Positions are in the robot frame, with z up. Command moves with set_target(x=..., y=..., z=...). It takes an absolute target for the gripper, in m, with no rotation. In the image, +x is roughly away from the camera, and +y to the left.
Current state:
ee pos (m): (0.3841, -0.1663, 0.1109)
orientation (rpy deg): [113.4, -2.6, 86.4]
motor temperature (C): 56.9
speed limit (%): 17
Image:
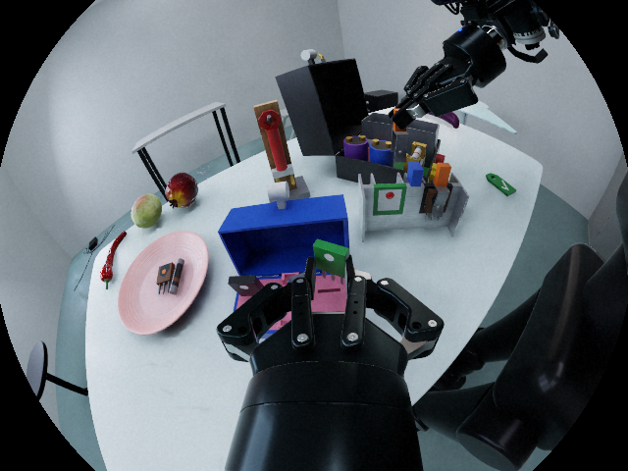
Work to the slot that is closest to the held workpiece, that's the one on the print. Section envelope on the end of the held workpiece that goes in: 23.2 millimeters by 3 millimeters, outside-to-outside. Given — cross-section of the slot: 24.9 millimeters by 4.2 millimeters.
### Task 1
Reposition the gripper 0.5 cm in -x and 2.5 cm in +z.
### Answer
set_target(x=0.3791, y=-0.1663, z=0.1359)
